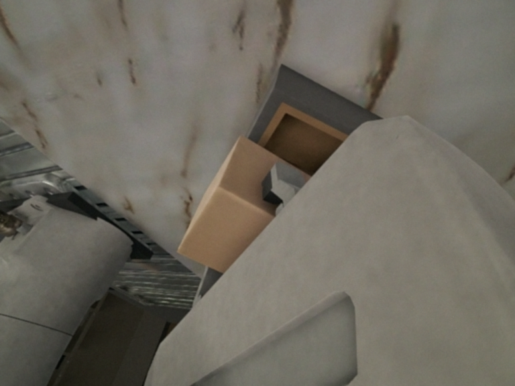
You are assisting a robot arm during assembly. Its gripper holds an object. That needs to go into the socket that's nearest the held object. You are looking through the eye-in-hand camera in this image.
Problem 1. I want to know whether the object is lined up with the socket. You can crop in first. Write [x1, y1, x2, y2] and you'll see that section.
[180, 80, 470, 370]
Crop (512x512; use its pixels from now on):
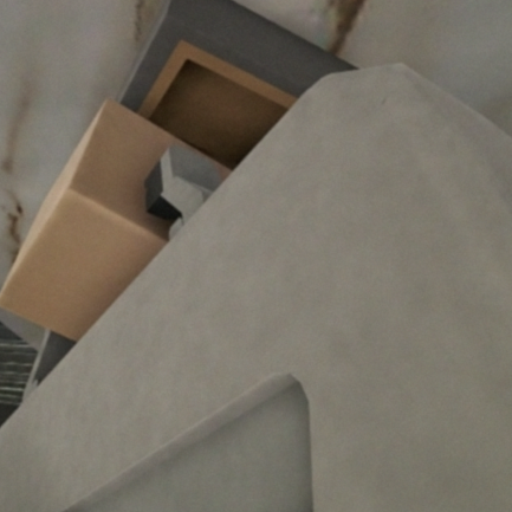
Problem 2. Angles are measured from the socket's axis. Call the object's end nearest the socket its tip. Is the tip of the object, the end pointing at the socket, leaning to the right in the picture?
No
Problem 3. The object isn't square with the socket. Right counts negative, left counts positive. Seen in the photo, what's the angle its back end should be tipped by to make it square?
3°
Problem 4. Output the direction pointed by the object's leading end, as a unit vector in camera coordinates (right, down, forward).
[0.13, -0.60, 0.79]
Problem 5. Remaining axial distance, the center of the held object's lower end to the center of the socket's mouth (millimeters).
30.3 mm
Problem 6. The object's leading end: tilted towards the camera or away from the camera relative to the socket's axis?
away
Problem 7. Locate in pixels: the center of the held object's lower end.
(136, 188)
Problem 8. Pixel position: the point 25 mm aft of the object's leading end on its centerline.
(127, 227)
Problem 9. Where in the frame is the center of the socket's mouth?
(215, 141)
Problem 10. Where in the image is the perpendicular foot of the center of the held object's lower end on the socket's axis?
(208, 193)
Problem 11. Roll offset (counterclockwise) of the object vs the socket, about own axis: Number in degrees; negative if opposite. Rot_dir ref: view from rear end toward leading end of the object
-5
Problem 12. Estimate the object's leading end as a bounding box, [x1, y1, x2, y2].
[43, 95, 239, 261]
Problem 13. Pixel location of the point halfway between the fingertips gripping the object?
(121, 237)
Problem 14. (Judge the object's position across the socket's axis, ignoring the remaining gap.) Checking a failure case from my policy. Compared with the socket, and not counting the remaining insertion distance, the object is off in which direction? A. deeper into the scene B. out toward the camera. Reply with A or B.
A
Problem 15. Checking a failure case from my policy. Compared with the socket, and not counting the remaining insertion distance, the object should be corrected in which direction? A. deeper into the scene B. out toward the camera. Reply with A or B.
B
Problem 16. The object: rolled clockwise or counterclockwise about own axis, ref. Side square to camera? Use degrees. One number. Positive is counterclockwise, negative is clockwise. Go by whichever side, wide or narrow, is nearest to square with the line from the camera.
-20
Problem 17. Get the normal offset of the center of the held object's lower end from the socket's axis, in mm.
30.2
